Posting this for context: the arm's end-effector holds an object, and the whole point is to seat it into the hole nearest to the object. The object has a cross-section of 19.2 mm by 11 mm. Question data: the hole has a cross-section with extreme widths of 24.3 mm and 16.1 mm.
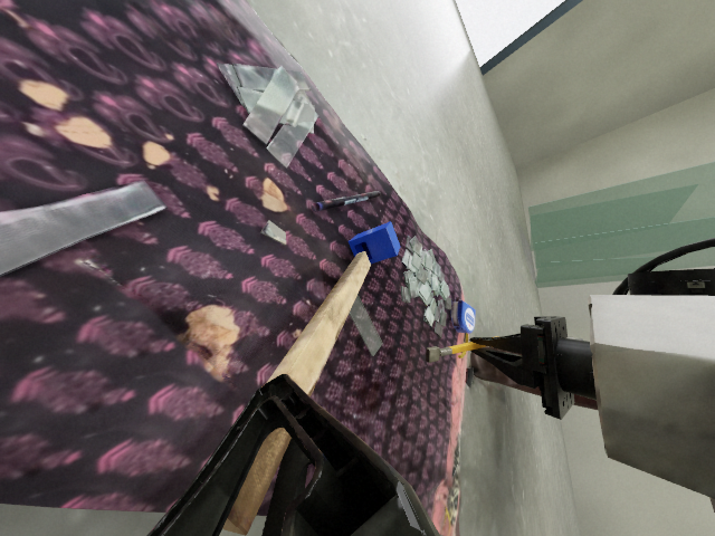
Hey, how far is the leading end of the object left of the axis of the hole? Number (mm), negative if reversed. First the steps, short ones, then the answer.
Leading end at [364, 259], hole at [363, 252]
Gap along the axis ≈ 18.5 mm
Pushed straight in, it lands at [367, 254]
Its miss has a component of 4.4 px right
Scale that way ≈ 0.76 px/mm
Offset = 4.4 / 0.76 = 5.8 mm
So: -5.8
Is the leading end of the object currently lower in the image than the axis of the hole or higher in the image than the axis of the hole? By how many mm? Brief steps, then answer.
Leading end at [364, 259], hole at [363, 252]
Gap along the axis ≈ 18.5 mm
Pushed straight in, it lands at [367, 254]
Its miss has a component of 2.2 px down in the image
Scale that way ≈ 0.74 px/mm
Offset = 2.2 / 0.74 = 3.0 mm
So: 3.0 mm lower
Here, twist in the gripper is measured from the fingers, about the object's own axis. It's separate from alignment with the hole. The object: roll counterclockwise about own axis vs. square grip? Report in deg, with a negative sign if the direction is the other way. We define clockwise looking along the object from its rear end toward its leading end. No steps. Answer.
-4
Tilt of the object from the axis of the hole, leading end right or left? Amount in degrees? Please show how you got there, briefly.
Leading end at [364, 259]
50 mm back along its center line: [353, 277]
If it were straight, that would be at [351, 276]
The difference has a component of 2.0 px right
At about 0.97 px/mm, that's 2.0 / 0.97 = 2.1 mm
Its rear end leans asin(2.1 / 50) = 2° that way, so its leading end points left
So: 2° left
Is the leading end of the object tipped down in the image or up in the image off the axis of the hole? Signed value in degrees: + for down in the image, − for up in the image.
-2
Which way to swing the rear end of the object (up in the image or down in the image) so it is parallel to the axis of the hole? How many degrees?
2° up
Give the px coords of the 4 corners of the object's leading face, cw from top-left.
[357, 253], [365, 250], [371, 265], [362, 267]
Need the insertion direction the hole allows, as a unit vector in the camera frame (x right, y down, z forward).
[0.27, -0.36, 0.89]
